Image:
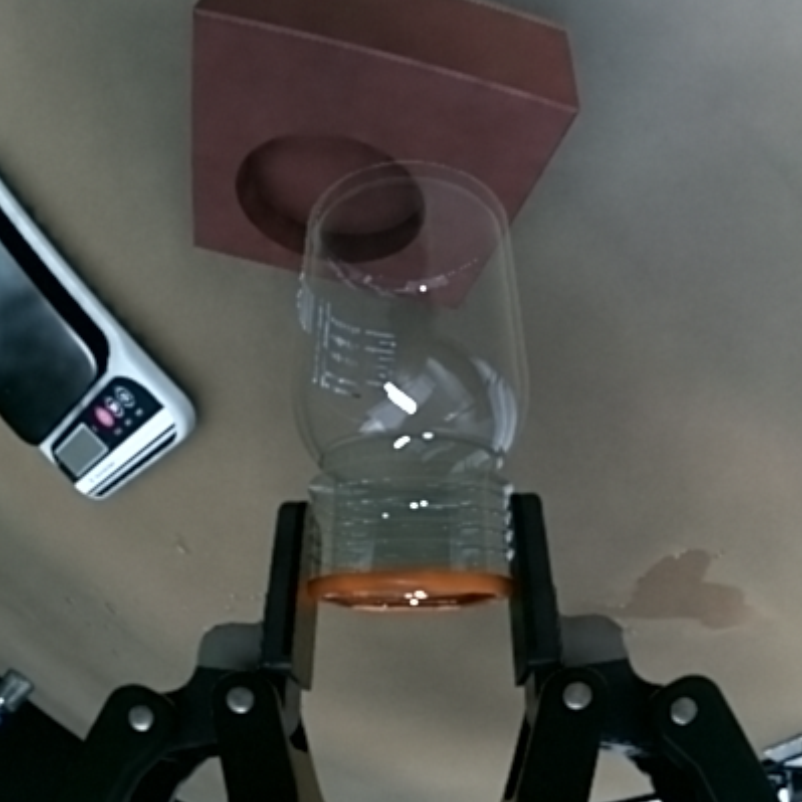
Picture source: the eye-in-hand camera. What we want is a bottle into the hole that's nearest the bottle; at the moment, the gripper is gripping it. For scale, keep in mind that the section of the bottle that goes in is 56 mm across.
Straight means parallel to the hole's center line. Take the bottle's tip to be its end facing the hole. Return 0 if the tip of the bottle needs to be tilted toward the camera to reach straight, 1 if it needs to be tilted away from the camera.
0
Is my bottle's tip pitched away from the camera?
Yes.
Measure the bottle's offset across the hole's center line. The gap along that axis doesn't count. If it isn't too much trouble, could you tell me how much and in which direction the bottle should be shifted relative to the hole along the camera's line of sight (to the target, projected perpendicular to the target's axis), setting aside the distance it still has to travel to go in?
3.4 mm away from the camera
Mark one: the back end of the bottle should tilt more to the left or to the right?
left
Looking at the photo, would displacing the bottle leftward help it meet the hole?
Yes
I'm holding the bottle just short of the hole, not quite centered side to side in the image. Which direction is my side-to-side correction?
Leftward.
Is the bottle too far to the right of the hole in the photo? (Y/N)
Y
